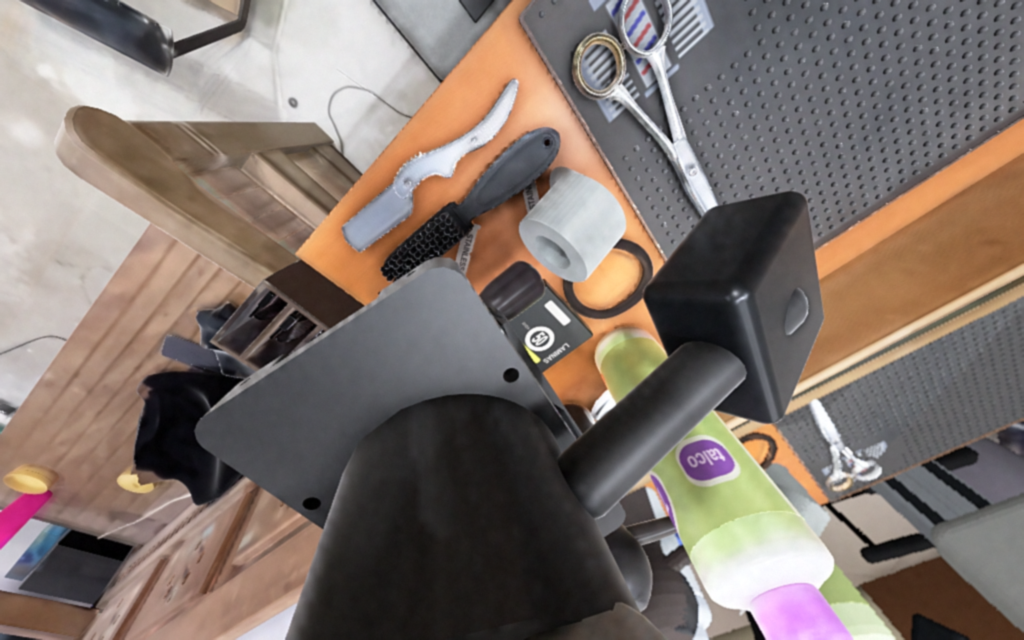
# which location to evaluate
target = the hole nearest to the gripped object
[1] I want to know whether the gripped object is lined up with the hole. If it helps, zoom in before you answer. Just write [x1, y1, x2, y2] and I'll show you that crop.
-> [470, 210, 610, 350]
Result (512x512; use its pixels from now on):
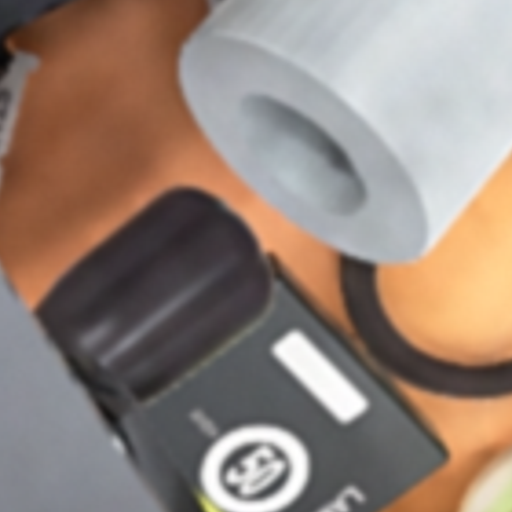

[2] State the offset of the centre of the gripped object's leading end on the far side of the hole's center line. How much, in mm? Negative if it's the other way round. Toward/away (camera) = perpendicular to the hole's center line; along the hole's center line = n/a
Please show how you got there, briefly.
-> Leading end at [238, 236], hole at [299, 156]
Gap along the axis ≈ 16.5 mm
Pushed straight in, it lands at [304, 159]
Its miss has a component of 1.0 px towards the camera
Scale that way ≈ 2.59 px/mm
Offset = 1.0 / 2.59 = 0.4 mm
Answer: -0.4

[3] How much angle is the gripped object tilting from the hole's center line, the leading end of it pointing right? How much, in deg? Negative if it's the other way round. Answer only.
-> +11

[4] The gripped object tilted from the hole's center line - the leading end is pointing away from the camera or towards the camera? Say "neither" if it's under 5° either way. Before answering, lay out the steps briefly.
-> If it were straight, the gripped object would be seen about 71° from end-on
It's seen about 70° from end-on
Its rear end leans 71 - 70 = 1° towards the camera, so its leading end points away from the camera
Answer: neither

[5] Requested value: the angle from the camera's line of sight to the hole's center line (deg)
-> 67°

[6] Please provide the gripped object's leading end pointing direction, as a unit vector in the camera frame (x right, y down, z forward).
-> [0.76, -0.61, 0.21]

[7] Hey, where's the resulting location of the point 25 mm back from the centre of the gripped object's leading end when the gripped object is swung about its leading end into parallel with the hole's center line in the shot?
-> [134, 357]
